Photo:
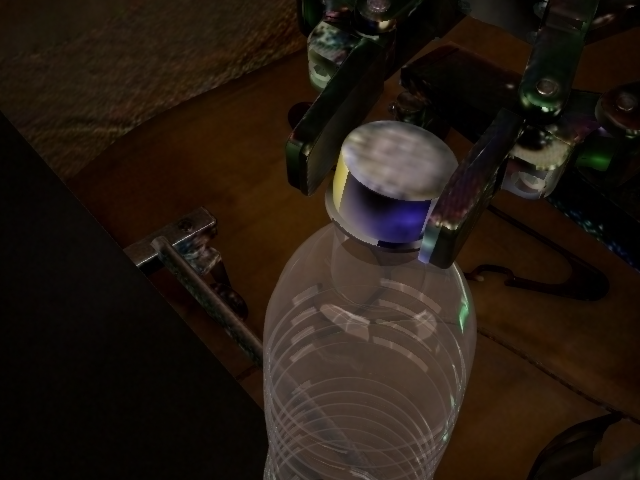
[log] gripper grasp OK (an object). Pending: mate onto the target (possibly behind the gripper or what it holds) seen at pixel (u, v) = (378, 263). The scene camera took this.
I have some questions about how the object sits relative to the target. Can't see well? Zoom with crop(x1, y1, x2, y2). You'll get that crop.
crop(260, 130, 500, 370)
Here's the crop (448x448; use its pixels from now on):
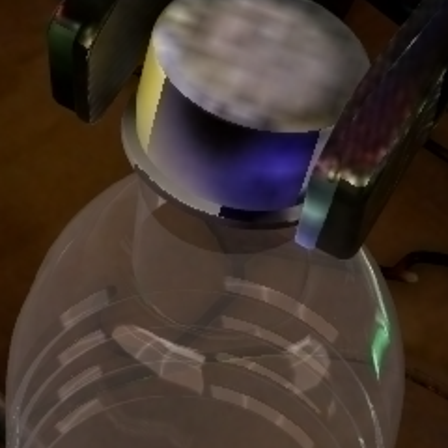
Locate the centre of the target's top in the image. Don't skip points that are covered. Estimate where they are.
[221, 249]
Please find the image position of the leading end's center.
[235, 148]
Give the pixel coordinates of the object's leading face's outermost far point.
[244, 72]
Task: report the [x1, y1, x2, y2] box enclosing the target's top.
[93, 152, 347, 355]
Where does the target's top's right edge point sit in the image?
[349, 268]
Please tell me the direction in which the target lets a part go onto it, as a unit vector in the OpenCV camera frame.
[-0.05, 0.62, 0.78]
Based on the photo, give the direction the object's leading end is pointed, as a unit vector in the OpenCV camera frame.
[-0.18, 0.69, 0.70]
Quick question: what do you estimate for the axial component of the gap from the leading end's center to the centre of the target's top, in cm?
1.8 cm
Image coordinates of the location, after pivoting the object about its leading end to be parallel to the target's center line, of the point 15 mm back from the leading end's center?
[245, 75]
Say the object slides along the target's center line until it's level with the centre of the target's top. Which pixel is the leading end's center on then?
[223, 228]
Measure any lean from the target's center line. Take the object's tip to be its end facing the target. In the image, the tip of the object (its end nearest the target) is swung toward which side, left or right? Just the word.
left
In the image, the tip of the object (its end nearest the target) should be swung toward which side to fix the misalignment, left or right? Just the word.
right
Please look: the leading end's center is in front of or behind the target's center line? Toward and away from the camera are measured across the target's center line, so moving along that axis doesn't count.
Behind
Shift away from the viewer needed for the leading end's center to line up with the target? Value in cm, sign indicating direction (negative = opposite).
-0.4
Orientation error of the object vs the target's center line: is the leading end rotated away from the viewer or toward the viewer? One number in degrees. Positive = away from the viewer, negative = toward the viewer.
-7
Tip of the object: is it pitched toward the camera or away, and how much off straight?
Toward, 7°
